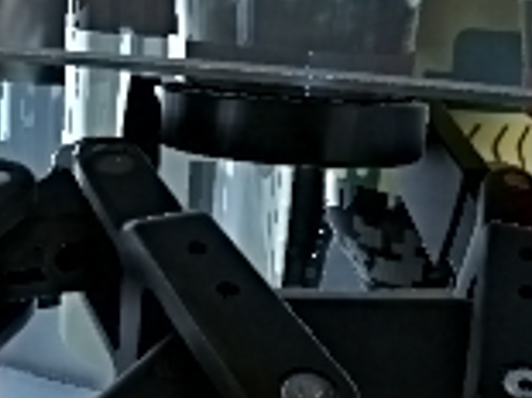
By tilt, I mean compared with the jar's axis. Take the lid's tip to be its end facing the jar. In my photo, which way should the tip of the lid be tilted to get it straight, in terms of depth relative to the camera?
Toward the camera
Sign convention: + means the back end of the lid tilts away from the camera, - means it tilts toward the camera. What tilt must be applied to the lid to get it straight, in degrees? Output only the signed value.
+5
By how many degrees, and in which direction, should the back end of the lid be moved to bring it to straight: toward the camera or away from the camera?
5°, away from the camera
